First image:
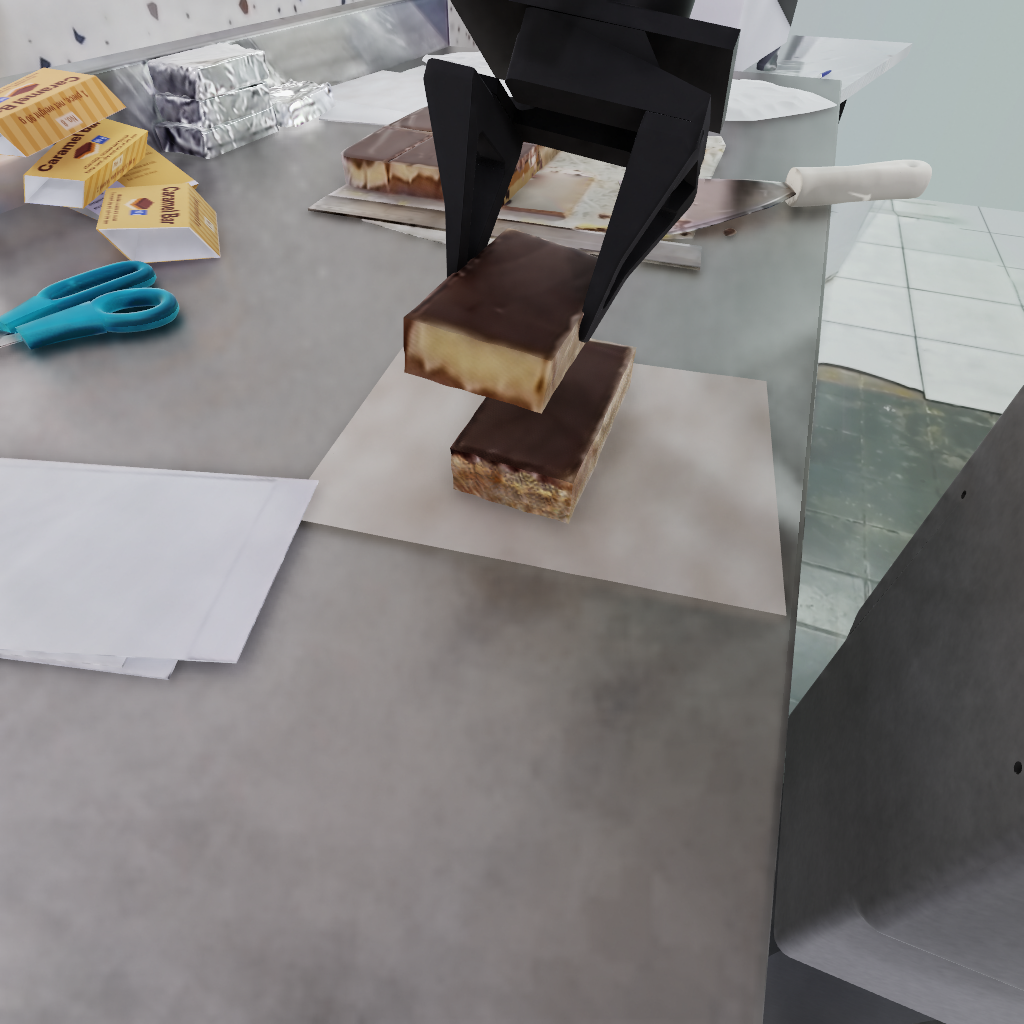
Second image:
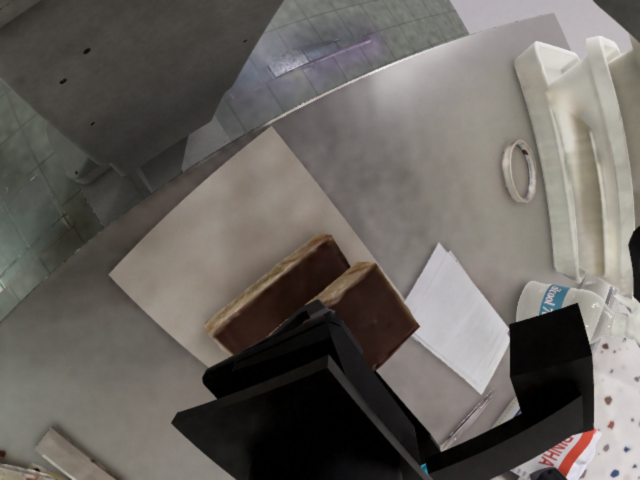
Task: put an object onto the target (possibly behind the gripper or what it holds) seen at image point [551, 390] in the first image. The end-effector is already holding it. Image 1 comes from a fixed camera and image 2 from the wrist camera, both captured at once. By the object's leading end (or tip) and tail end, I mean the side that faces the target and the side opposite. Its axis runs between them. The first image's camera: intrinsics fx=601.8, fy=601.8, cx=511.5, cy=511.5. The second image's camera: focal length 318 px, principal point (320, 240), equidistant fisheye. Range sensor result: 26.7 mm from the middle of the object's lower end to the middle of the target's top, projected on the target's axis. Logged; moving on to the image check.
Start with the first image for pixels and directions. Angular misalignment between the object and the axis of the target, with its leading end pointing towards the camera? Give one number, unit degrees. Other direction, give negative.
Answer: -1
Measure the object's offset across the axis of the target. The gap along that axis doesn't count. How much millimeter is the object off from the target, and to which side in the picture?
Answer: 16.7 mm to the left
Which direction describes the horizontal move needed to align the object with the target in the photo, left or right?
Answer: Right
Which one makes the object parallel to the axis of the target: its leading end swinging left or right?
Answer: Right
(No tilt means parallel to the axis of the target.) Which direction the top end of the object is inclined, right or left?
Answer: It is inclined to the right.
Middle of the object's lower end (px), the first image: (516, 336)
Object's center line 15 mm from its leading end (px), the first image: (520, 304)
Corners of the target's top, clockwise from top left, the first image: (537, 325), (635, 345), (569, 480), (447, 447)
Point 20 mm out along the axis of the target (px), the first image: (553, 352)
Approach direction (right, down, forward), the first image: [-0.01, 0.70, 0.72]
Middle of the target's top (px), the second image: (294, 313)
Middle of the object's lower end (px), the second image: (328, 338)
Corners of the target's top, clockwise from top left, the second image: (208, 335), (333, 236), (367, 292), (256, 388)
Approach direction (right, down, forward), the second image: [-0.45, -0.05, 0.89]
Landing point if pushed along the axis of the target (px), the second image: (311, 326)
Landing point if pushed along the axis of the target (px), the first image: (515, 388)
